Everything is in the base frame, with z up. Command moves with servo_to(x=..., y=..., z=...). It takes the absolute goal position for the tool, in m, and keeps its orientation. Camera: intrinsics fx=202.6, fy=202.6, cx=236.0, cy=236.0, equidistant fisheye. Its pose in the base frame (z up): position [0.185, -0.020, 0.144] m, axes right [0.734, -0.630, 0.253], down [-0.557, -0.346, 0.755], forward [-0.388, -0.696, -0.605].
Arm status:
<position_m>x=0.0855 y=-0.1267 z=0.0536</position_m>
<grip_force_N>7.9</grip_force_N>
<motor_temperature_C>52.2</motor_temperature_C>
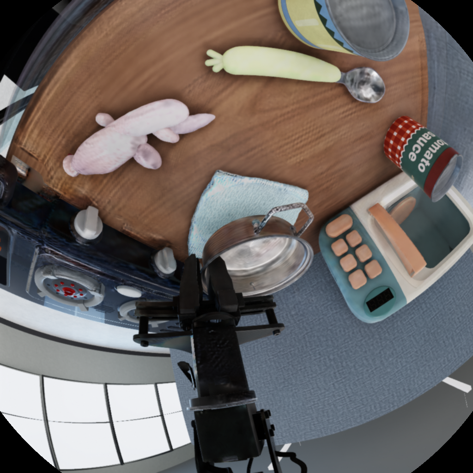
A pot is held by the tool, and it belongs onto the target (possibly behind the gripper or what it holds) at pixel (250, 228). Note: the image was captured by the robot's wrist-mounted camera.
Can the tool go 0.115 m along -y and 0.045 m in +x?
servo_to(x=0.1305, y=-0.2417, z=0.0536)
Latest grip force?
7.9 N
